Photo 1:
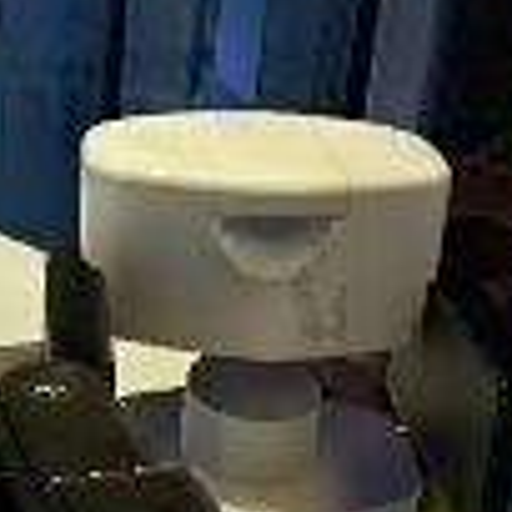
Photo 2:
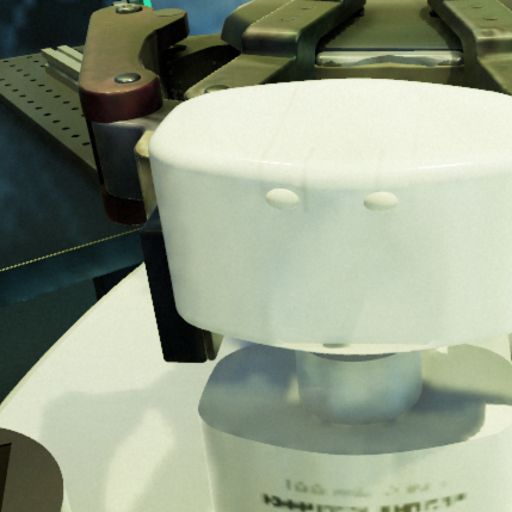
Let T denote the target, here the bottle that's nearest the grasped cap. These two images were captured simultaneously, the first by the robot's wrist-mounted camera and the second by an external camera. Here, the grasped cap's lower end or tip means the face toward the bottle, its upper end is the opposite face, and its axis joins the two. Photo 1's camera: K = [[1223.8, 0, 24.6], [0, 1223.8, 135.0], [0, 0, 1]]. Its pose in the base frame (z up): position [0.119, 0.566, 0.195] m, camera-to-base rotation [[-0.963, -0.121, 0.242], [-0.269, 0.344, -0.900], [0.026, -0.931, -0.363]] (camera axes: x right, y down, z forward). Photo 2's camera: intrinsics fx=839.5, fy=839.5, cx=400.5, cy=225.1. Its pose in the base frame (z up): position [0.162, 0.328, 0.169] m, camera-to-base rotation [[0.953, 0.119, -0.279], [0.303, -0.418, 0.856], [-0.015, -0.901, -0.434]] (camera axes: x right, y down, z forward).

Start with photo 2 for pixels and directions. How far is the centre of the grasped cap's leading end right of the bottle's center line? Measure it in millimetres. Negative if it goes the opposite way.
0.2
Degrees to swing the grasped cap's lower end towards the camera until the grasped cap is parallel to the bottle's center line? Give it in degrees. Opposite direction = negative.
3
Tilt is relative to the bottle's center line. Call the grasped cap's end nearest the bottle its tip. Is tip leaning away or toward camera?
away
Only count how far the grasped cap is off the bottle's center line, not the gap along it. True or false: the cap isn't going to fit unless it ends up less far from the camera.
False
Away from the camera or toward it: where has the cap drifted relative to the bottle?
Toward it
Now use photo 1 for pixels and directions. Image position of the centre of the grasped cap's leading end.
(249, 306)
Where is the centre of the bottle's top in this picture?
(253, 381)
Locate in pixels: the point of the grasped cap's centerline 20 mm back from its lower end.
(260, 167)
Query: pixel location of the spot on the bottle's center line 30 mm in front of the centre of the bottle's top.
(276, 177)
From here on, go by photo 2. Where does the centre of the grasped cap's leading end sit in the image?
(357, 284)
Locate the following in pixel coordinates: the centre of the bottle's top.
(357, 325)
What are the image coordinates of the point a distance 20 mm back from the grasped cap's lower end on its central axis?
(352, 143)
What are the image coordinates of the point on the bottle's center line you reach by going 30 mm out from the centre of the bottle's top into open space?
(348, 121)
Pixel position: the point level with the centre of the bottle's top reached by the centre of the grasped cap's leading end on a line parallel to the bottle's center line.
(360, 342)
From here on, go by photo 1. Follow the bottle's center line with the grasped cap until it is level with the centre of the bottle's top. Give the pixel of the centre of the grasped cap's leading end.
(243, 364)
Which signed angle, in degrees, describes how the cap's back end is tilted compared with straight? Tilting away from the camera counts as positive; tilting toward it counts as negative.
+3°
